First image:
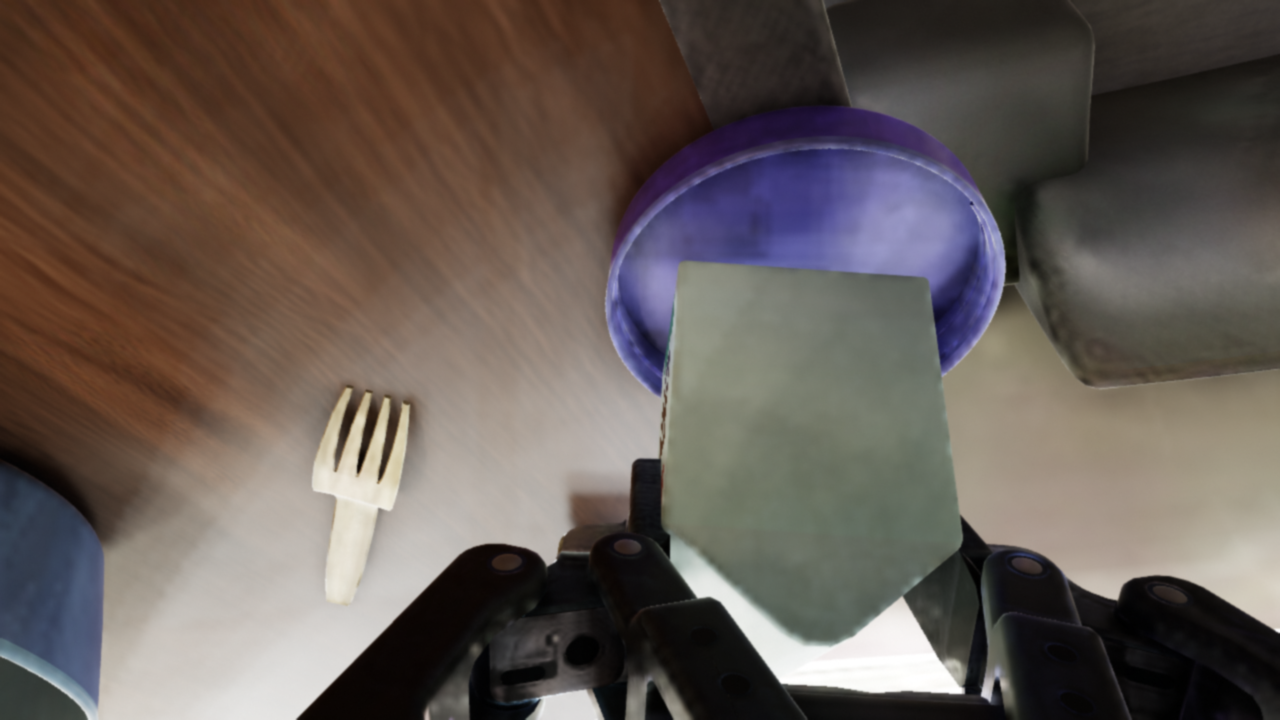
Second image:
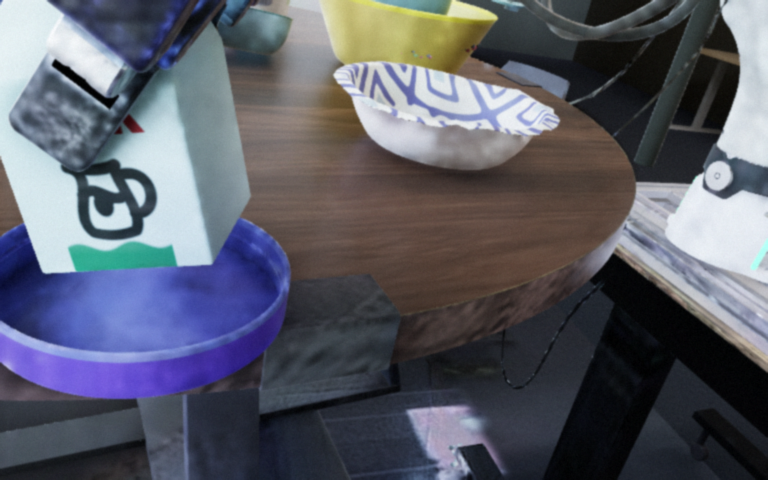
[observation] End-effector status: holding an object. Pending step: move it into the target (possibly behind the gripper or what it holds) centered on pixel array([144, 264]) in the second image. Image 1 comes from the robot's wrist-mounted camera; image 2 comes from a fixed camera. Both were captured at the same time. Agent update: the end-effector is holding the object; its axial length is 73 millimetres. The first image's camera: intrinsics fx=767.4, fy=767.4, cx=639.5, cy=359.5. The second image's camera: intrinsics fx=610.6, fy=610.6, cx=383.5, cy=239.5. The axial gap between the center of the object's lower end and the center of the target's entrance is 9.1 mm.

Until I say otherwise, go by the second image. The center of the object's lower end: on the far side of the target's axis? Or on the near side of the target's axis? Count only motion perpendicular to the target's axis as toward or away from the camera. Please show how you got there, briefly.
The second image: leading end at (158, 232), target at (144, 264)
The first image: leading end at (779, 330), target at (798, 311)
Let g be the gap along the axis, d the offset away from the second image's camera, and s the offset to the right in the second image
s ≈ 4.1 mm
In the second image it looks 10.2 mm out along the axis: 0.85 g + 0.52 d - 0.01 s = 10.2
In the first image it looks -4.9 mm across the axis (right is positive): -1.0 d - 0.04 s = -4.9
Solving: g = 9.2 mm, d = 4.7 mm
Answer: far side
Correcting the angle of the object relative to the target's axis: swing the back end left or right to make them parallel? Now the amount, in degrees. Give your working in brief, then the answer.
Leading end at (158, 232)
30 mm back along its center line: (134, 142)
If it were straight, that would be at (159, 144)
The difference has a component of 25.1 px left
At about 3.57 px/mm, that's 25.1 / 3.57 = 7.0 mm
Its back end leans asin(7.0 / 30) = 13° that way, so its leading end points right
Answer: 13 deg right
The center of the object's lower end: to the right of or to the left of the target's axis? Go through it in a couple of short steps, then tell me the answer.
Leading end at (158, 232), target at (144, 264)
Gap along the axis ≈ 9.1 mm
Pushed straight in, it lands at (157, 256)
Its miss has a component of 13.6 px right
Scale that way ≈ 3.29 px/mm
Offset = 13.6 / 3.29 = 4.1 mm
Answer: right
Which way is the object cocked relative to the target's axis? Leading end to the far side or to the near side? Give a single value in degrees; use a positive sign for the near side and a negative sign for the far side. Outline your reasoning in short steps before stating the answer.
If it were straight, the object would be seen about 61° from end-on
It's seen about 68° from end-on
Its back end leans 68 - 61 = 7° to the far side, so its leading end points to the near side
Answer: 7
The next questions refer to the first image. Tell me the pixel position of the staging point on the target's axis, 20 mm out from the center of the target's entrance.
(808, 373)
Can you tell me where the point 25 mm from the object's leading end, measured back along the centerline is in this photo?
(782, 430)
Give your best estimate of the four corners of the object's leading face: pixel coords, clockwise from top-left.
(677, 257), (929, 275), (858, 386), (662, 372)
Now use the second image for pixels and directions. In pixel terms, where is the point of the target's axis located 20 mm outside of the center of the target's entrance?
(144, 208)
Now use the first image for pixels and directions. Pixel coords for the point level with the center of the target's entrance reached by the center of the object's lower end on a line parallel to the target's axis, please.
(776, 303)
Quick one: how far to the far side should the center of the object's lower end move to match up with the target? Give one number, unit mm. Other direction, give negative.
3.9
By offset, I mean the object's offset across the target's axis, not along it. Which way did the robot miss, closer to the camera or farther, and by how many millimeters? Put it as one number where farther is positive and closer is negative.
-3.9 mm
